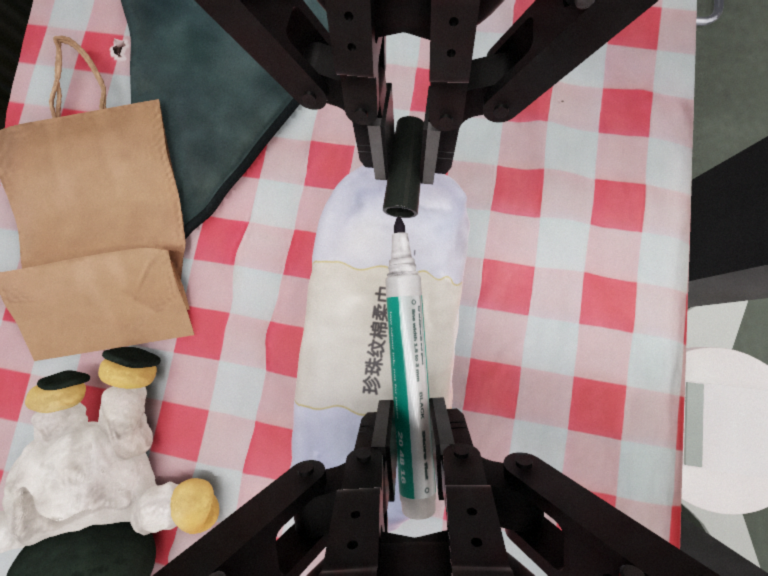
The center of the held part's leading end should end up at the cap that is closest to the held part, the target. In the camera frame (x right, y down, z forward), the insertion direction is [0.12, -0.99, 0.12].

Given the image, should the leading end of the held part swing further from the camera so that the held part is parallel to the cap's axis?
Yes

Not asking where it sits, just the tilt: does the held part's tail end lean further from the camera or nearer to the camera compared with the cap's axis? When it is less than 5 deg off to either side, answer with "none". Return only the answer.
none

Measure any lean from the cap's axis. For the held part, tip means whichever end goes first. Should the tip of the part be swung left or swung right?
It should be swung right.
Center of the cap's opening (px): x=400, y=212
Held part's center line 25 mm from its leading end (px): x=402, y=273
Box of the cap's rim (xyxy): [386, 207, 414, 217]
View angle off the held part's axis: 76.2 deg
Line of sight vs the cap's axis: 72.0 deg
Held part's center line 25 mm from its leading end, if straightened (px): x=391, y=272
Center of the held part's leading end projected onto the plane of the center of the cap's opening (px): x=399, y=209
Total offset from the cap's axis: 4.0 mm
